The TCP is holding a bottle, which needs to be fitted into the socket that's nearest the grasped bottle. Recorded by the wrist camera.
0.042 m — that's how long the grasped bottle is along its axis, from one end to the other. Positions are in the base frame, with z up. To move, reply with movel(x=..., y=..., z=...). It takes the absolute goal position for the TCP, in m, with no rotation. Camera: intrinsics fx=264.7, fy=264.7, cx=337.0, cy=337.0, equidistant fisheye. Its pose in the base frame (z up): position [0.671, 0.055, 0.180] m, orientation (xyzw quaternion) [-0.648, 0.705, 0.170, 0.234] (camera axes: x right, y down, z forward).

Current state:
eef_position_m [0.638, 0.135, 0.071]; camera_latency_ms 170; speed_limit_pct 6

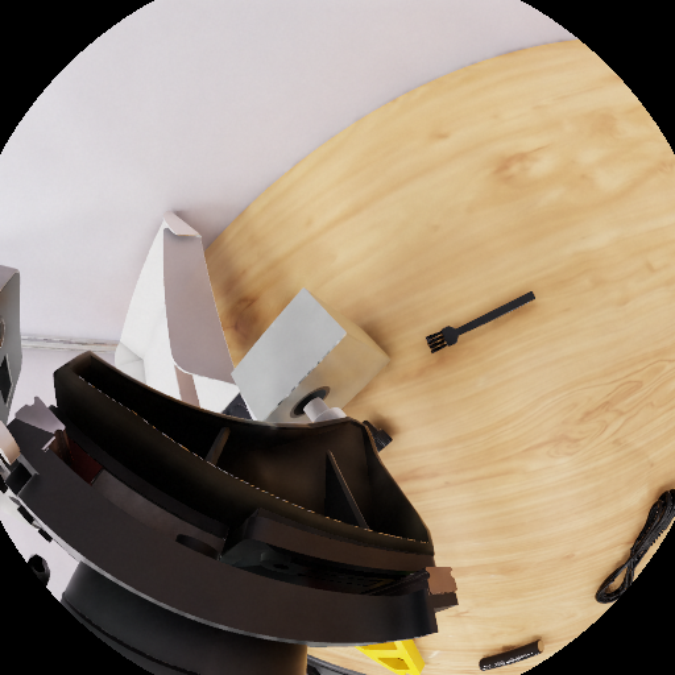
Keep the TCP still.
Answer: movel(x=0.638, y=0.135, z=0.071)

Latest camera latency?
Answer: 170 ms
